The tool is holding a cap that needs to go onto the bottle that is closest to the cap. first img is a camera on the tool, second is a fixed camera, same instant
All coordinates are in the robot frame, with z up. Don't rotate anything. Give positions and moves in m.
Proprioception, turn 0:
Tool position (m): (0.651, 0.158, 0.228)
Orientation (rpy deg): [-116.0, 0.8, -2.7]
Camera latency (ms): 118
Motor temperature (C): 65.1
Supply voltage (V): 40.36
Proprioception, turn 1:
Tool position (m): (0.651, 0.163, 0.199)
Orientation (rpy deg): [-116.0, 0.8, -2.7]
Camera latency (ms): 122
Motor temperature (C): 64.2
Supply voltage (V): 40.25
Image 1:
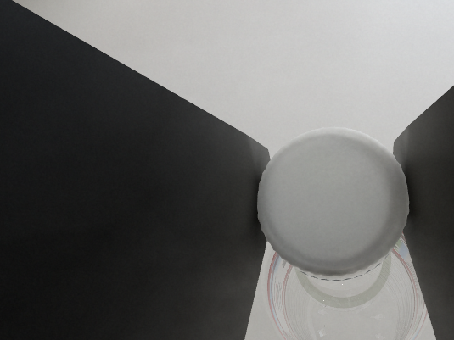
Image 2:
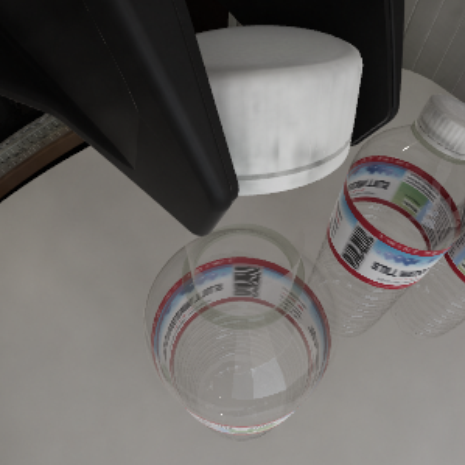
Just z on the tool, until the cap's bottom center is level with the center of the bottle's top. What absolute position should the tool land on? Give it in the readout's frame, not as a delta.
(0.651, 0.163, 0.161)
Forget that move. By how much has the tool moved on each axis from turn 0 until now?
(0.000, 0.005, -0.029)
